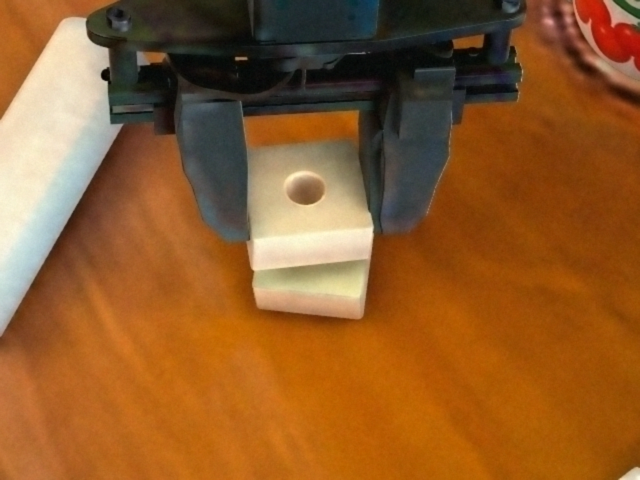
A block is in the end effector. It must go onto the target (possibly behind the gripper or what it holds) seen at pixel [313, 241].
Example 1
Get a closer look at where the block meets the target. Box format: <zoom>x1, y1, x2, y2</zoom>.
<zoom>180, 140, 450, 410</zoom>
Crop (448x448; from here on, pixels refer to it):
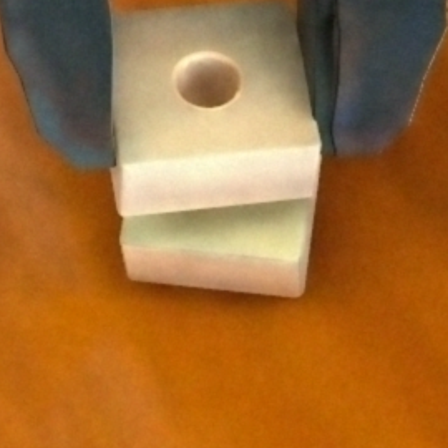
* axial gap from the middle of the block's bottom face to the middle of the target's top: 6.6 mm
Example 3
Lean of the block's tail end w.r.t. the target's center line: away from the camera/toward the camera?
away
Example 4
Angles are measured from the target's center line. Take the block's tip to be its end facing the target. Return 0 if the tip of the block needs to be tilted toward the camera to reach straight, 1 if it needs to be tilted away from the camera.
1
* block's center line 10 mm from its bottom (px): (205, 95)
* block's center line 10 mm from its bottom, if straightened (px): (199, 104)
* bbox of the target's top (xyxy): [116, 76, 324, 264]
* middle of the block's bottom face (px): (202, 132)
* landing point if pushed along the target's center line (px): (204, 149)
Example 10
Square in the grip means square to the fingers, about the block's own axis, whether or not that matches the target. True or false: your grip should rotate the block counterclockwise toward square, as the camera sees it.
False
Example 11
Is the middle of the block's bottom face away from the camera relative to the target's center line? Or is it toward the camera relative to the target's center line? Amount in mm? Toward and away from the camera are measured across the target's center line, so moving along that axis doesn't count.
away, 3.7 mm
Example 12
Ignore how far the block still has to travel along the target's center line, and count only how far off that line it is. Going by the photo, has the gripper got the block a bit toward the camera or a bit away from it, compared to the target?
A bit away from the camera, 3.7 mm.
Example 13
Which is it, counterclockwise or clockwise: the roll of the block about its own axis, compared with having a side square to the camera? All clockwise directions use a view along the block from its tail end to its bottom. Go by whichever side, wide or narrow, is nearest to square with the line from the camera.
counterclockwise
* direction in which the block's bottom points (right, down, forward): [-0.06, 0.56, 0.83]
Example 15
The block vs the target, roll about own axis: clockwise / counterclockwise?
counterclockwise
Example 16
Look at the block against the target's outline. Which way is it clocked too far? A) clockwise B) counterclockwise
B
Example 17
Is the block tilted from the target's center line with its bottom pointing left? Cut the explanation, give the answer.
yes
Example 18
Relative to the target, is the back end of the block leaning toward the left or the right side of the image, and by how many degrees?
Toward the right side, 7 degrees
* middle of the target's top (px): (221, 168)
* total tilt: 11 degrees
